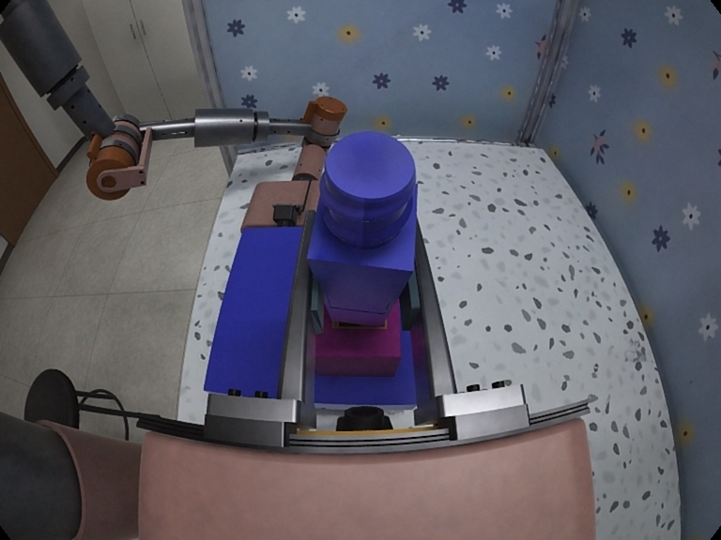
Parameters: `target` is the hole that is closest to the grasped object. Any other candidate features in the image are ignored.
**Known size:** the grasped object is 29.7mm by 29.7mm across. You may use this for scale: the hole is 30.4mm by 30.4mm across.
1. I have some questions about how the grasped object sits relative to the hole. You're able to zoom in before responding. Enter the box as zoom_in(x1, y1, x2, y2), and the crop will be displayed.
zoom_in(240, 110, 510, 380)
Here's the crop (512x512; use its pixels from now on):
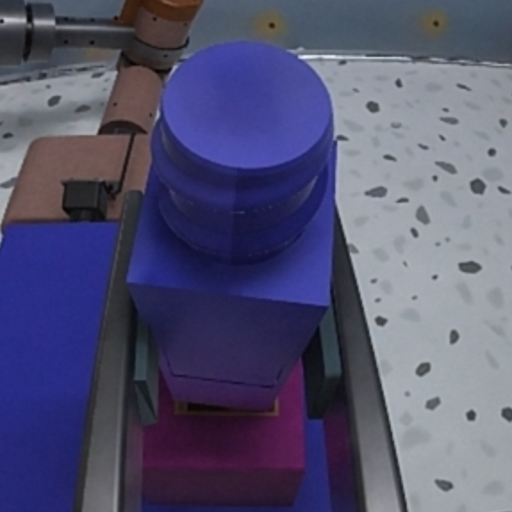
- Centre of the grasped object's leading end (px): (226, 360)
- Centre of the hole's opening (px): (227, 368)
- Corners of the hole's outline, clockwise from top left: (183, 328), (273, 329), (274, 412), (178, 410)
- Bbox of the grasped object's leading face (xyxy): [173, 310, 278, 412]
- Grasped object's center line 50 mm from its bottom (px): (230, 309)
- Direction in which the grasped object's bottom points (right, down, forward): [-0.02, 0.33, 0.94]
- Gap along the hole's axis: 0.006 m
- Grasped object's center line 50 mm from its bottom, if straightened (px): (222, 264)
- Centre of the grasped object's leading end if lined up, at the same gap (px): (226, 360)
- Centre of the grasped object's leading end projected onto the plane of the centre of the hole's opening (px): (227, 369)
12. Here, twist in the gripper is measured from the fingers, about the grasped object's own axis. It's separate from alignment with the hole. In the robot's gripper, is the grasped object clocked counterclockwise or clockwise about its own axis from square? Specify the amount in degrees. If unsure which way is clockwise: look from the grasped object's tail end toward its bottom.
Clockwise, 8 degrees
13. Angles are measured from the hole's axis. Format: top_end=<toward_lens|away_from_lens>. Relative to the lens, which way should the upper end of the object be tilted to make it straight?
top_end=away_from_lens
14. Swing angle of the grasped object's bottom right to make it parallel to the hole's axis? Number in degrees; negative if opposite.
+2
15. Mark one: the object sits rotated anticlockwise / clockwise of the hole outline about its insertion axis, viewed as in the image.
clockwise
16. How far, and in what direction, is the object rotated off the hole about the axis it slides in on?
6 degrees clockwise
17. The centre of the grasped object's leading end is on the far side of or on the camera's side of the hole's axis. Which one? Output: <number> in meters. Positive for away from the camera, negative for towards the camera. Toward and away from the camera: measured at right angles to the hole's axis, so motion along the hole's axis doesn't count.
0.000
